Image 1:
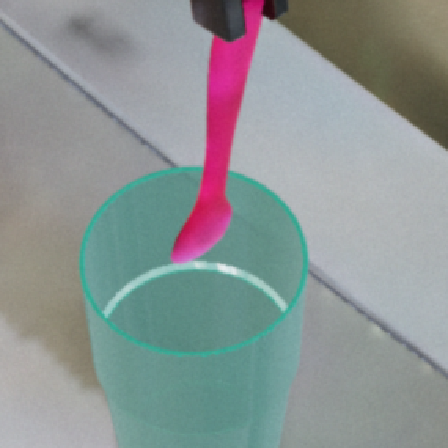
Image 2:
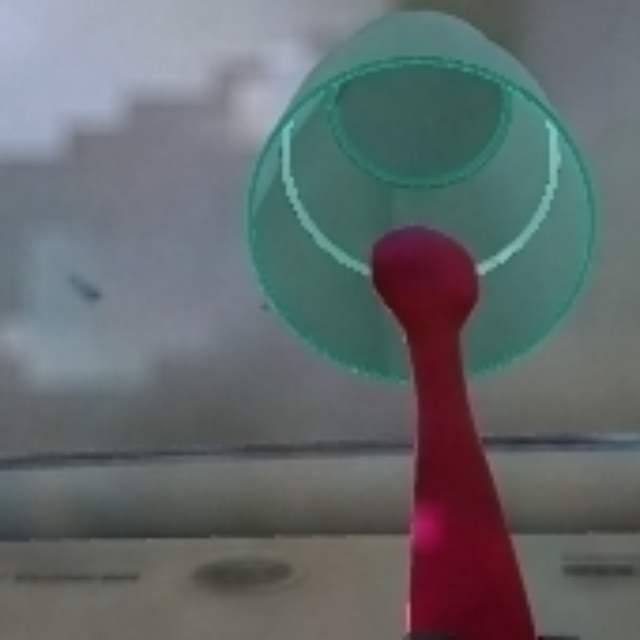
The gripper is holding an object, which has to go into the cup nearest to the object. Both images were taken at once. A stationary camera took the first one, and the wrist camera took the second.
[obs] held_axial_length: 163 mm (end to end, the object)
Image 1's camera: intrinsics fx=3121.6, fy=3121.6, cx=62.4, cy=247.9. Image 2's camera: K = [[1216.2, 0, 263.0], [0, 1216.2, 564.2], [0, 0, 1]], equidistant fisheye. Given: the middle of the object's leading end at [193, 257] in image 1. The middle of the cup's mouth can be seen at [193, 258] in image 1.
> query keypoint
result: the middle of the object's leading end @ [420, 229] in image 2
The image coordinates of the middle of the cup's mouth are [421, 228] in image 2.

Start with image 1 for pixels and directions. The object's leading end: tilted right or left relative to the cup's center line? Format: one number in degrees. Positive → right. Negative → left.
-7.1
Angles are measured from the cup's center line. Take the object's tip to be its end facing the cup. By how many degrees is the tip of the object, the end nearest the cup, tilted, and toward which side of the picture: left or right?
7.1° to the left
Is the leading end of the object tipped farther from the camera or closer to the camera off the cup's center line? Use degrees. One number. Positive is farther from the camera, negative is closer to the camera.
+2.8
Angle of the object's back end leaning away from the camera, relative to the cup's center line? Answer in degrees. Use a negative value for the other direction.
-2.8
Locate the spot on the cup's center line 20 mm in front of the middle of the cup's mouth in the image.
[192, 228]
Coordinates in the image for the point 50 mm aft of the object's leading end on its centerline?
[207, 186]
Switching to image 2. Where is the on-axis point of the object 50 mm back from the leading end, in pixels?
[434, 333]
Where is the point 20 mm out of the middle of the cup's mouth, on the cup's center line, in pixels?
[421, 256]
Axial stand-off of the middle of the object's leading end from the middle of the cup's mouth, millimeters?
1.0 mm
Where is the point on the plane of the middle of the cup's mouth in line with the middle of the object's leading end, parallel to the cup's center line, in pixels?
[420, 227]
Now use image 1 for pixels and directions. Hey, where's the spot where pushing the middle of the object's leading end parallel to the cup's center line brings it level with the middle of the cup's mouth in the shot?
[193, 258]
